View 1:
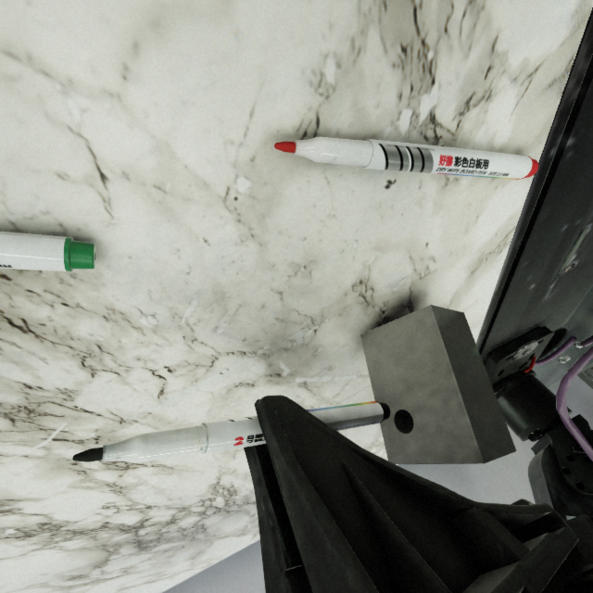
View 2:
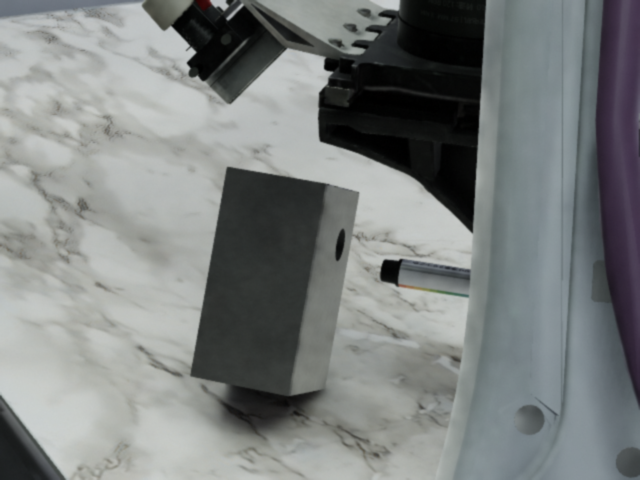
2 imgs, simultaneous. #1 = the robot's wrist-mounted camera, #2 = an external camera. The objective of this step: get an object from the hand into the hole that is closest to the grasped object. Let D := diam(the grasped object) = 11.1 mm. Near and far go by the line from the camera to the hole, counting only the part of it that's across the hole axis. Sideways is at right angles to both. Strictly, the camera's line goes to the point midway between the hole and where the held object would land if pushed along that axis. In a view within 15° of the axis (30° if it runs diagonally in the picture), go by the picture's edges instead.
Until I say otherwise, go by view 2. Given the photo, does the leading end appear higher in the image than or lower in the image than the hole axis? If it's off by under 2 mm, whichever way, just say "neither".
lower
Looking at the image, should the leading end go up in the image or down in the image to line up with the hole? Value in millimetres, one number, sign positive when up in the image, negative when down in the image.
6.8
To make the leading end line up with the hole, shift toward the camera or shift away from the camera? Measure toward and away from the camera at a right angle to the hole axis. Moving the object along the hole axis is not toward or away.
away
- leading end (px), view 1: (384, 410)
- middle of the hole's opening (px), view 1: (403, 421)
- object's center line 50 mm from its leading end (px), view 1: (313, 421)
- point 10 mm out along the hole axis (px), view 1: (392, 423)
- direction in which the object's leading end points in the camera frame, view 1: [0.80, 0.13, 0.59]
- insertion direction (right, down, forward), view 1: [0.80, 0.15, 0.58]
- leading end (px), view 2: (382, 270)
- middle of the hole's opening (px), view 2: (340, 244)
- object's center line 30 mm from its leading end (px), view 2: (458, 282)
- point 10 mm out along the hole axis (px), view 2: (364, 249)
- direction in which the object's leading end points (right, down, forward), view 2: [-0.96, -0.15, 0.25]
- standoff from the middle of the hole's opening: 19.2 mm
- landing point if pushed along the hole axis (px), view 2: (335, 261)
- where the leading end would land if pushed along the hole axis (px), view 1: (405, 408)
